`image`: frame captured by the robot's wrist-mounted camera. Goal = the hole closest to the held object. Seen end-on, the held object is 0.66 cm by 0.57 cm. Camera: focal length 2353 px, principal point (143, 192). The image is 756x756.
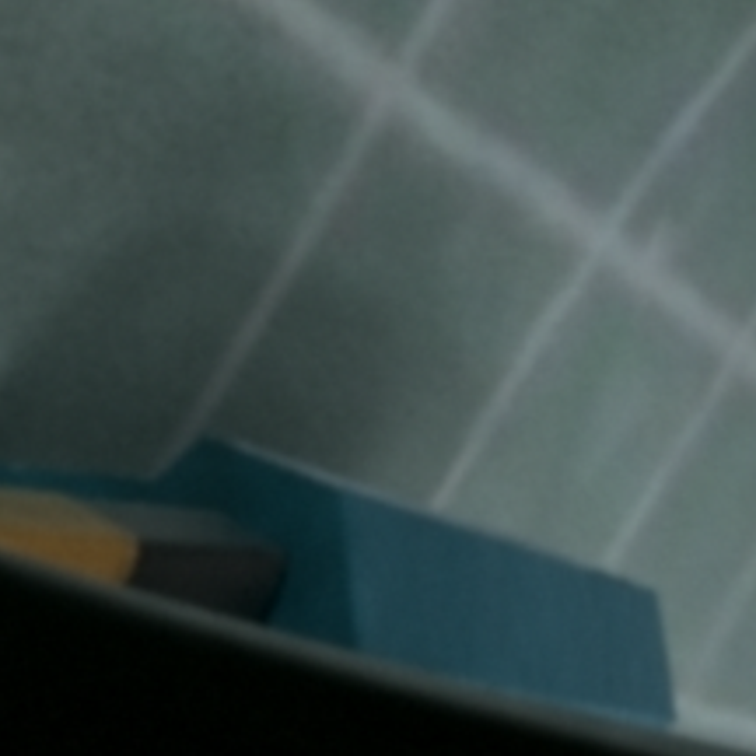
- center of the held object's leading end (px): (232, 582)
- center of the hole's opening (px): (218, 596)
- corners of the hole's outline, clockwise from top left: (192, 508), (295, 551), (244, 688), (142, 640)
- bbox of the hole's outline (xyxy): [142, 508, 295, 688]
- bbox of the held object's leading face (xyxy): [170, 508, 295, 656]
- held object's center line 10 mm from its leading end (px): (148, 578)
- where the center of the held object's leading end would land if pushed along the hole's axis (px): (259, 588)
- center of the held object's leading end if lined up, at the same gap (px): (190, 590)
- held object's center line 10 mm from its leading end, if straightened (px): (144, 562)

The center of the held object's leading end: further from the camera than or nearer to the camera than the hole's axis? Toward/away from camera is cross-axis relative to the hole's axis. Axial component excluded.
nearer

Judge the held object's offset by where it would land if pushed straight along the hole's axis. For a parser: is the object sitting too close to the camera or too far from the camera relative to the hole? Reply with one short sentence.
It is too close to the camera.

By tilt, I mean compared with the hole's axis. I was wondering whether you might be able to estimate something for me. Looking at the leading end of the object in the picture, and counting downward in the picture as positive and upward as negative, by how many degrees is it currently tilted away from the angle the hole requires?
-5°

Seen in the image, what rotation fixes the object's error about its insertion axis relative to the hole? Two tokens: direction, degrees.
anticlockwise 6
